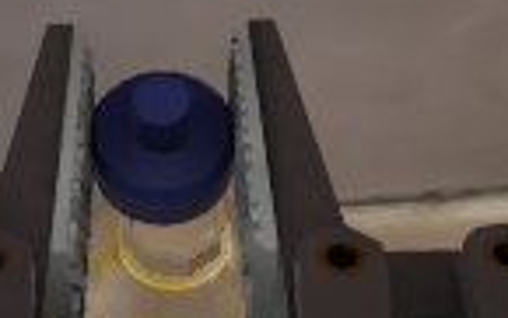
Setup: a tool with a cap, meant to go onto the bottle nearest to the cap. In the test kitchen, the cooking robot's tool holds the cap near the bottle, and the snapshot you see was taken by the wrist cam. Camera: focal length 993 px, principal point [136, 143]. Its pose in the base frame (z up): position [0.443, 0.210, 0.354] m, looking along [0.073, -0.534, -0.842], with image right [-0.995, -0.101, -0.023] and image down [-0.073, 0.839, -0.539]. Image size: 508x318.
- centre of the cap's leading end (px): [163, 160]
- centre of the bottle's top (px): [174, 215]
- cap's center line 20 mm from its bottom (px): [161, 105]
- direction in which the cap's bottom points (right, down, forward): [0.04, 0.45, 0.89]
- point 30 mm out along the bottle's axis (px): [176, 126]
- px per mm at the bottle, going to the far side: 4.7
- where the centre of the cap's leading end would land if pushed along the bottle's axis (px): [163, 201]
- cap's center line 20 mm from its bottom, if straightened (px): [163, 94]
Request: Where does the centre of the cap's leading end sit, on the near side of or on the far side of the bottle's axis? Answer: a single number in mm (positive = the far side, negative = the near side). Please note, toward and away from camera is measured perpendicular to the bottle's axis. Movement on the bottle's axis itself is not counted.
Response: 2.9
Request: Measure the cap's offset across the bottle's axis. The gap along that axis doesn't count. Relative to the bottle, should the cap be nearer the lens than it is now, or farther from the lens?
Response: Nearer
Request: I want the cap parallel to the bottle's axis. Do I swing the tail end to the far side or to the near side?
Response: far side
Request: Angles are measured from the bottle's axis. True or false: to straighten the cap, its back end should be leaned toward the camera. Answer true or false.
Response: false
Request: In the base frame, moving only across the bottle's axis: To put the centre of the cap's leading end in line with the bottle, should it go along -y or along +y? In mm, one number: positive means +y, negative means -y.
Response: 2.7
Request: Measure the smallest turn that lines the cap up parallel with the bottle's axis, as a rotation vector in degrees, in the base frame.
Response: [6, 0, 0]
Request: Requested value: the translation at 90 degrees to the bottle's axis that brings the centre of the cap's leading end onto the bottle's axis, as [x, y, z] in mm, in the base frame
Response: [-2.4, 2.7, 0.0]
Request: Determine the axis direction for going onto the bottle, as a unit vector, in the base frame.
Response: [0.00, 0.00, -1.00]
